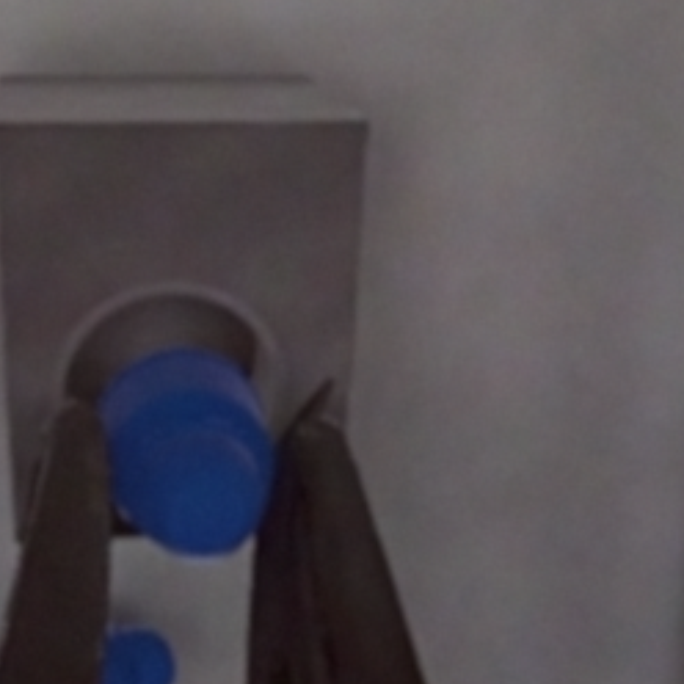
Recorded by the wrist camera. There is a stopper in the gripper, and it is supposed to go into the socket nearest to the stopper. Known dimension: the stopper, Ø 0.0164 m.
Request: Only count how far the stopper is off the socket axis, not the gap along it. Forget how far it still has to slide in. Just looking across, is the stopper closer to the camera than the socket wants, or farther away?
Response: farther away
